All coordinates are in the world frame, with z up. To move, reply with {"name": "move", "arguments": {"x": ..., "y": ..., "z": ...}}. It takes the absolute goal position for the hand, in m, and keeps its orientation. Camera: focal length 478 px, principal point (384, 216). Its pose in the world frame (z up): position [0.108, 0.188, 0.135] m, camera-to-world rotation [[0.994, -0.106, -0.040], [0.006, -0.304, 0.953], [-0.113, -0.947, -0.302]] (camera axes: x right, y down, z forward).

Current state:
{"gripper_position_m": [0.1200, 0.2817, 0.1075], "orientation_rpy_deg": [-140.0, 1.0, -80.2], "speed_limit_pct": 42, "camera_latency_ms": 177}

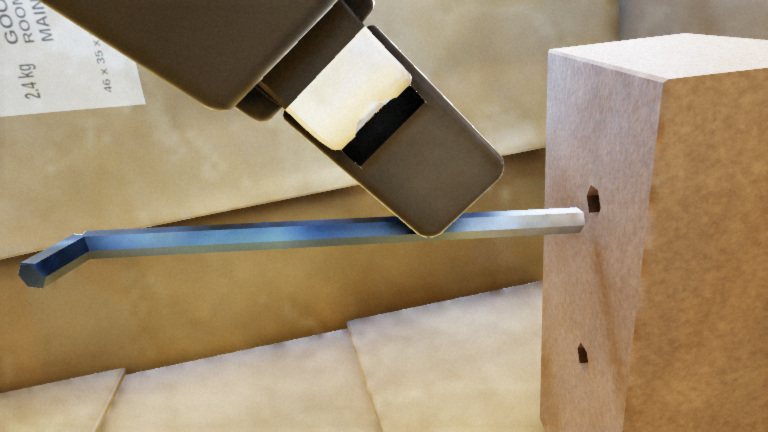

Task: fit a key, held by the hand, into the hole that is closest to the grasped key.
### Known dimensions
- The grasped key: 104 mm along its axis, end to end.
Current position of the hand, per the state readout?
[0.1200, 0.2817, 0.1075]

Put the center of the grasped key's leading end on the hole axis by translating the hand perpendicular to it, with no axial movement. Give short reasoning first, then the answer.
Now at [0.1200, 0.2817, 0.1075]
Move by [0.0000, -0.0015, 0.0042]
x: 0.1200 + 0.0000 = 0.1200
y: 0.2817 - 0.0015 = 0.2802
z: 0.1075 + 0.0042 = 0.1117
So: {"name": "move", "arguments": {"x": 0.1200, "y": 0.2802, "z": 0.1117}}
